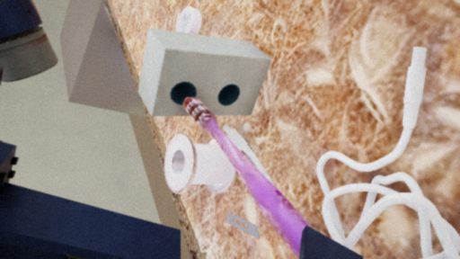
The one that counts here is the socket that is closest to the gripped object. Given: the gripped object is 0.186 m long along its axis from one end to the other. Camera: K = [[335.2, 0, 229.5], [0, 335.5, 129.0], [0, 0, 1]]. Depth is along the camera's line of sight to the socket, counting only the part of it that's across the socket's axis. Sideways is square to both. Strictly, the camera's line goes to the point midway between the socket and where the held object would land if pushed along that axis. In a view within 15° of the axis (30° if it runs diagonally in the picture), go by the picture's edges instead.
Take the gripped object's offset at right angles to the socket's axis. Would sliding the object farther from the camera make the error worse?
Yes

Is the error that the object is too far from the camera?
Yes

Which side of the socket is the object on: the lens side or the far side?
the far side

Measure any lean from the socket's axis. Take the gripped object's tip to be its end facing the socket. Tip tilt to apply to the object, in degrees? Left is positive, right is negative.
-2°

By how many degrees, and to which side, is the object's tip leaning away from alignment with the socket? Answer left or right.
2 degrees, left

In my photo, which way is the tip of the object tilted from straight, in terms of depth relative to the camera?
Toward the camera

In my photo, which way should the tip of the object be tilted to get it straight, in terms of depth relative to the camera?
Away from the camera

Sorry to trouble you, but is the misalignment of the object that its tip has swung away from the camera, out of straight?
No
